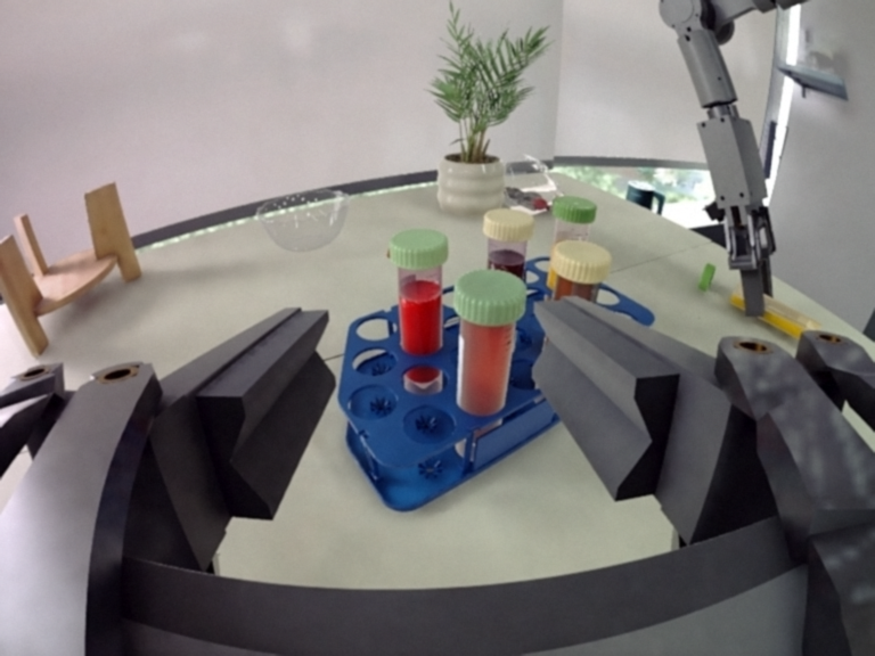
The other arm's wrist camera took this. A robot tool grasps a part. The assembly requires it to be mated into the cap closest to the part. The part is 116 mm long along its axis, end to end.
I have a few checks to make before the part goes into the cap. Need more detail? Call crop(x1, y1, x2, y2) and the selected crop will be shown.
crop(680, 230, 810, 360)
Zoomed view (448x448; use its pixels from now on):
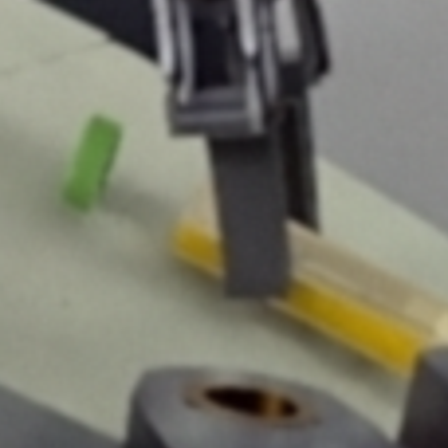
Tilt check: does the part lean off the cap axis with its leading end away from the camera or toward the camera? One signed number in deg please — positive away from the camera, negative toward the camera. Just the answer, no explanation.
12
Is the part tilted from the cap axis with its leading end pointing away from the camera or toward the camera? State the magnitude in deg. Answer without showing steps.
away, 12°
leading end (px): (190, 216)
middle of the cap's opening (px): (106, 170)
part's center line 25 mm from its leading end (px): (250, 246)
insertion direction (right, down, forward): [-0.70, -0.43, 0.57]
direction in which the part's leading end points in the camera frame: [-0.55, -0.43, 0.71]
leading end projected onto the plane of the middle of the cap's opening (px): (104, 175)
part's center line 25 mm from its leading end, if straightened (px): (251, 246)
